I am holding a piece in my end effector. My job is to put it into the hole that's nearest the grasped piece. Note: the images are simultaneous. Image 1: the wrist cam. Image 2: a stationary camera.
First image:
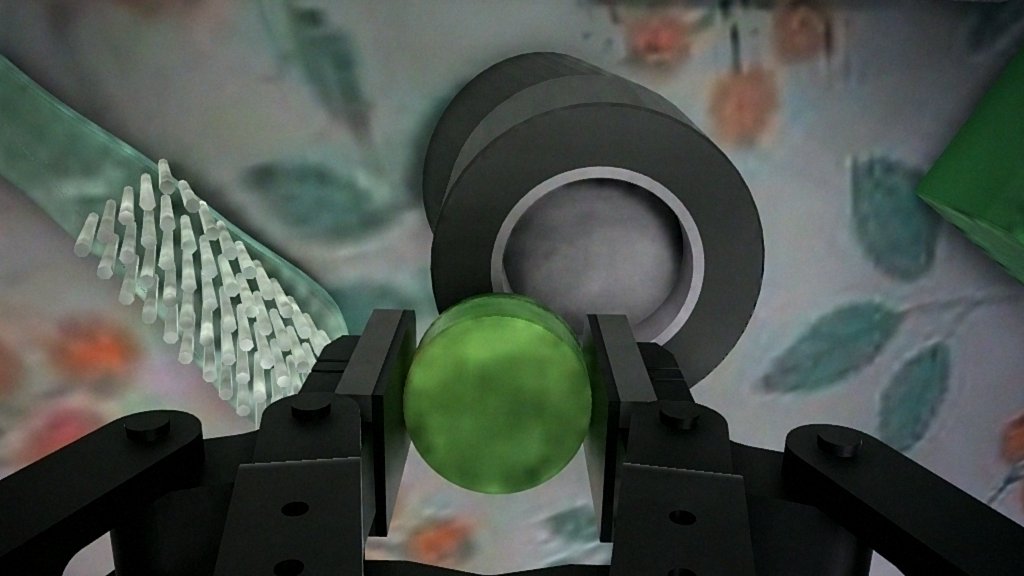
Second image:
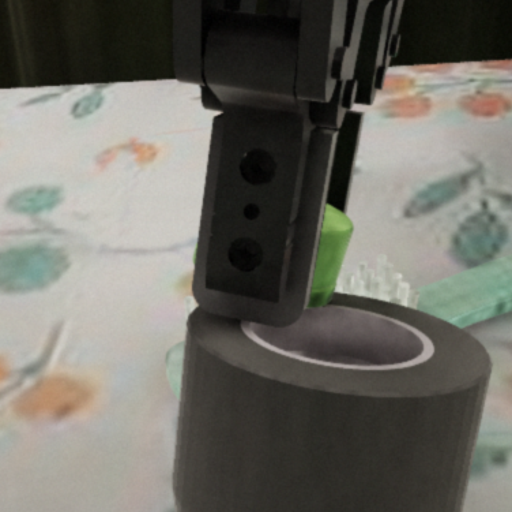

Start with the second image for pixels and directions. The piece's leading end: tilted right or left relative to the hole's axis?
left
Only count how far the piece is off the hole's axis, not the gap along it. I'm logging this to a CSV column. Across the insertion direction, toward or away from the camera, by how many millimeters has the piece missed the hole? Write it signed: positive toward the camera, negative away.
-19.0
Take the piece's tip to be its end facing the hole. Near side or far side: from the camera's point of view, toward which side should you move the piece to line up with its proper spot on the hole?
Near side
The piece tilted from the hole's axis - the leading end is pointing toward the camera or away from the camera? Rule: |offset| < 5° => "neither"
neither
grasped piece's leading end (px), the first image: [499, 377]
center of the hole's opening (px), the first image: [597, 271]
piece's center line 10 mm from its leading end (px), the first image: [498, 394]
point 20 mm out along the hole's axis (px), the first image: [608, 315]
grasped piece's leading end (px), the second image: [261, 277]
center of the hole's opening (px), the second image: [335, 333]
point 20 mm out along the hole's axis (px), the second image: [350, 231]
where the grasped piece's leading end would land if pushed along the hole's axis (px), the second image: [259, 294]
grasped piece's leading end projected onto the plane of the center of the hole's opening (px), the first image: [500, 368]
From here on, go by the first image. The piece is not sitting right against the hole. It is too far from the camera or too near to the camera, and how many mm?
Too far from the camera, by 16.9 mm.
